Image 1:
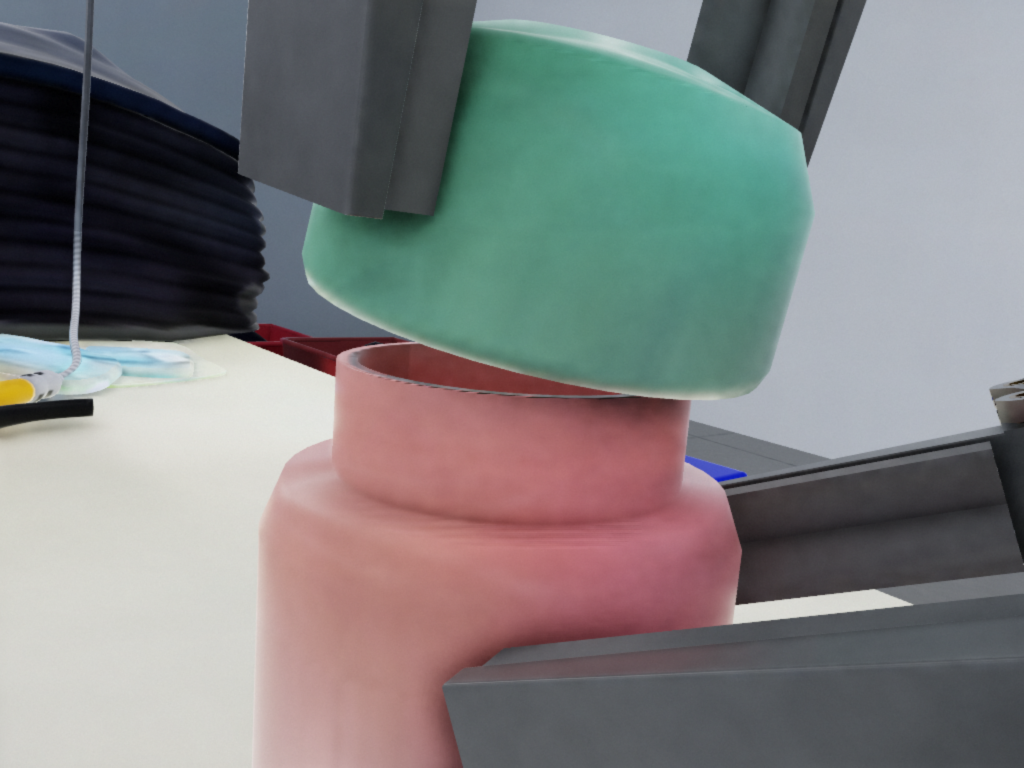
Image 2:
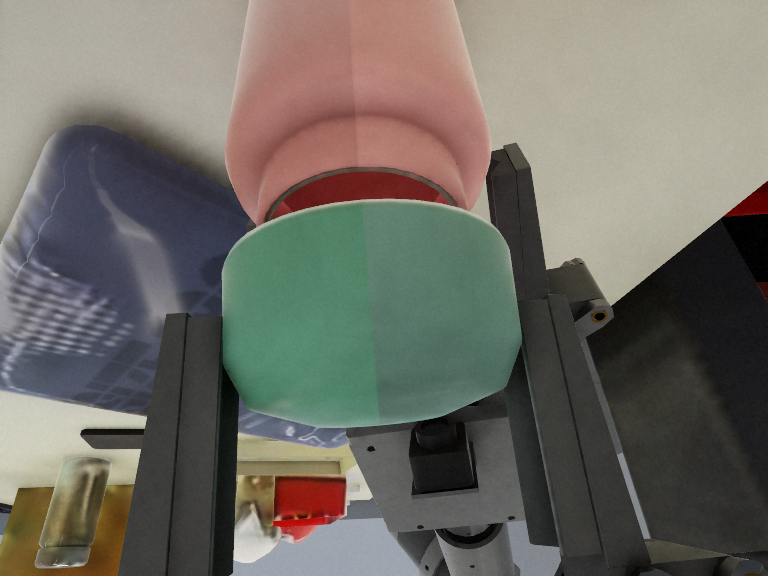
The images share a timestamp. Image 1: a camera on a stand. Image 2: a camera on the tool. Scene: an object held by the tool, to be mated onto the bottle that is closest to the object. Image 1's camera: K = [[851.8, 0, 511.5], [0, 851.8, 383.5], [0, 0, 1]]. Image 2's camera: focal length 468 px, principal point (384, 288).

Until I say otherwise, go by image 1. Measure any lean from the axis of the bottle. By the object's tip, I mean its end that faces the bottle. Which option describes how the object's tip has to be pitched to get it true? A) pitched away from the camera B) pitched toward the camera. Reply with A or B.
B

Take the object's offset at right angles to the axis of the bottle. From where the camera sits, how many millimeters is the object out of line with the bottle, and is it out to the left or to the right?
2.6 mm, to the right

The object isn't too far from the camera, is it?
No, it isn't.

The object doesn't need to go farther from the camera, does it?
Yes, it does.

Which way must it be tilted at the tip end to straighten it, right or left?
right

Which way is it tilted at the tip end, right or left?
left
